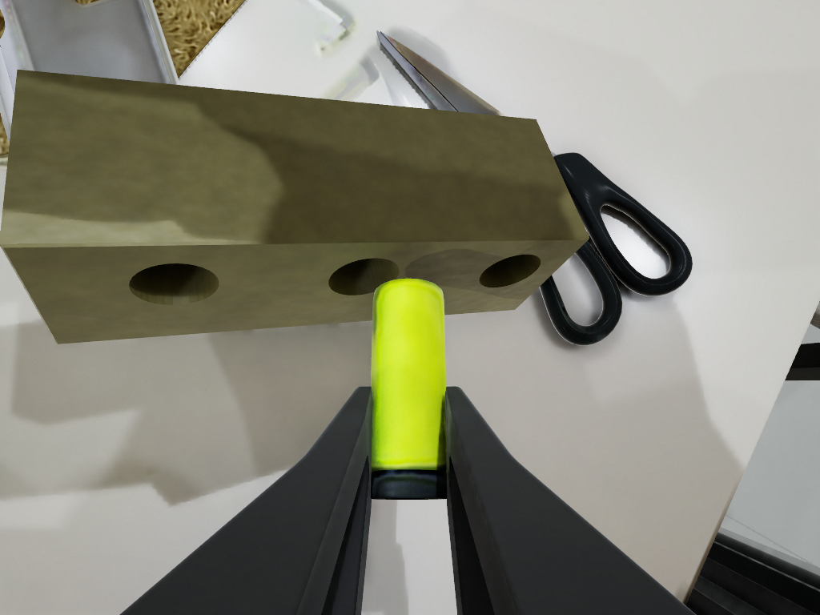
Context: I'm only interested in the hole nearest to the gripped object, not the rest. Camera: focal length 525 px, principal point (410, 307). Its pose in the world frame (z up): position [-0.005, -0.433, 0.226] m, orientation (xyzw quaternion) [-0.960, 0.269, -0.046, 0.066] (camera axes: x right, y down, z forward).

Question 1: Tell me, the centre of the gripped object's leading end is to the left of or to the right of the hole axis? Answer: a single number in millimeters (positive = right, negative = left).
10.1
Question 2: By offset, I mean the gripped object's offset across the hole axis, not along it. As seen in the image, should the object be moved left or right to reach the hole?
Left
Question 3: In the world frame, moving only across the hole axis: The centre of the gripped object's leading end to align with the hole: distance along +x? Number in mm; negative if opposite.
-9.7
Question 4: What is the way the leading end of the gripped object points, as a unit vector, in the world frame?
[0.52, 0.83, -0.22]
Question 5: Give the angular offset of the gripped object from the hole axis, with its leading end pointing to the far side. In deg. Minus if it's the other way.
-3
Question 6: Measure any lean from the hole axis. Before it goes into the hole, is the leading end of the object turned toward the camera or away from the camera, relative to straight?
toward
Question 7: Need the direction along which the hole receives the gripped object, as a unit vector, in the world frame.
[0.30, 0.91, -0.28]
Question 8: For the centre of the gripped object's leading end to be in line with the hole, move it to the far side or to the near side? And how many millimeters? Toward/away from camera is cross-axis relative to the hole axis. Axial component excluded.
4.0 mm to the far side
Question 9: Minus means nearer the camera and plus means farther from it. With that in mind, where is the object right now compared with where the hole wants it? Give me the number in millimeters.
-4.0 mm
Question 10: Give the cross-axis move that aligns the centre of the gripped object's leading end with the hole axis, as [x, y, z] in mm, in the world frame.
[-9.7, 1.9, -4.4]
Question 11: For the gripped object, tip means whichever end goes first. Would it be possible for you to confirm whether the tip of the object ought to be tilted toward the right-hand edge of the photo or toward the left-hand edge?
It ought to be tilted toward the left-hand edge.
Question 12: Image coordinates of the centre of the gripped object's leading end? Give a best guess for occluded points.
(408, 290)
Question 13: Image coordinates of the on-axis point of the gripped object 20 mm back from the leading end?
(408, 369)
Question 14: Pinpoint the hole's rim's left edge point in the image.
(329, 286)
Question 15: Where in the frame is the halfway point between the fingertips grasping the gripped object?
(408, 407)
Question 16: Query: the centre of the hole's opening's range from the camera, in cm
13.7 cm
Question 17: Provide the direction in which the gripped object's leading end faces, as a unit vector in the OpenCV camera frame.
[0.00, -0.93, 0.36]
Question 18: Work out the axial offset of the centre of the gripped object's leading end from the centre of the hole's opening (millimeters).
8.6
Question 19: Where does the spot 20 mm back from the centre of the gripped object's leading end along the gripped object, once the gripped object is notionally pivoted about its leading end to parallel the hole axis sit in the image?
(428, 366)
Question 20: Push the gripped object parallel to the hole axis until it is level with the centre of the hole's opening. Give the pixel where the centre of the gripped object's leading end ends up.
(400, 261)
